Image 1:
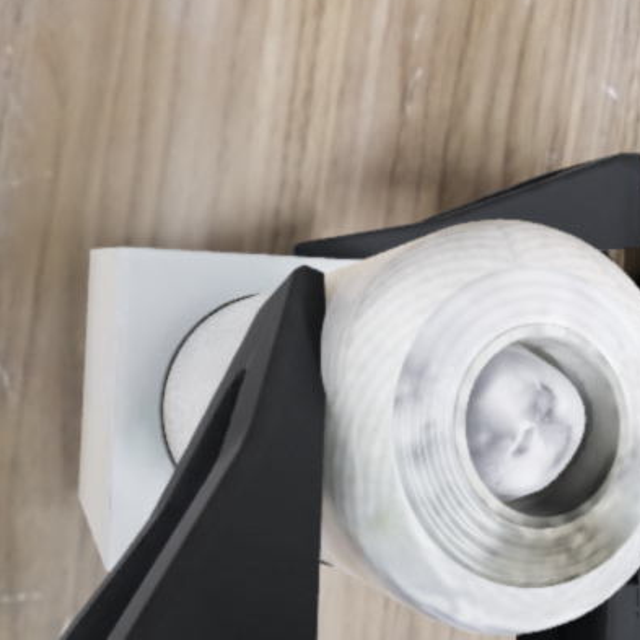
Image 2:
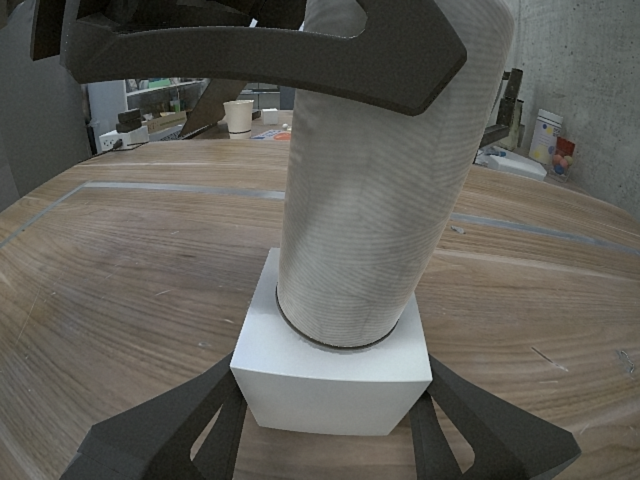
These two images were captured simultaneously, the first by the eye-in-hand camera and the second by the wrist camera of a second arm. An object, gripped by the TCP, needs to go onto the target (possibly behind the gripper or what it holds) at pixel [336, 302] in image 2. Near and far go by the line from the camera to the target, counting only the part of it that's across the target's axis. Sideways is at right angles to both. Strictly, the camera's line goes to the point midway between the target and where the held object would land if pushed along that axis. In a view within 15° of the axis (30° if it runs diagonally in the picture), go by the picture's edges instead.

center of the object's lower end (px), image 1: [273, 407]
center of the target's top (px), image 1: [271, 409]
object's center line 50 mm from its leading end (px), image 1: [364, 413]
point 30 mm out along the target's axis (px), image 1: [315, 433]
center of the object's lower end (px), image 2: [339, 296]
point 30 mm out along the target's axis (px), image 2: [342, 237]
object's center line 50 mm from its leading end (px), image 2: [374, 171]
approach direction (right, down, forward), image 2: [-0.03, 0.82, 0.57]
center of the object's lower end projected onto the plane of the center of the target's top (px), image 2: [338, 302]
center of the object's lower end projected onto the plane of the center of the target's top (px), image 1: [269, 405]
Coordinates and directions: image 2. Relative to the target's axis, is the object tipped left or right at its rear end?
right
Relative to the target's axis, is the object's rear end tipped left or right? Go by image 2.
right
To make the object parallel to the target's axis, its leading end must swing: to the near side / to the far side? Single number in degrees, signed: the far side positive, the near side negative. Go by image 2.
-1
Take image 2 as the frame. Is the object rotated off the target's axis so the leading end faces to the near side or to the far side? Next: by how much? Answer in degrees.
far side, 1°
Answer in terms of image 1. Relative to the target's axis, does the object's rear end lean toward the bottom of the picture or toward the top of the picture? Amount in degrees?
up, 7°
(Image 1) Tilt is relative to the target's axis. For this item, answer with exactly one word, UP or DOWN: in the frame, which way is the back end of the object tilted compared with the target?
UP
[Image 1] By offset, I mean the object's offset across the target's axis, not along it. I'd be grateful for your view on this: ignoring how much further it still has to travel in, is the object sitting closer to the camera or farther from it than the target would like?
closer
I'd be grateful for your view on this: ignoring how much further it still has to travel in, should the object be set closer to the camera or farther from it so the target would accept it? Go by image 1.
farther
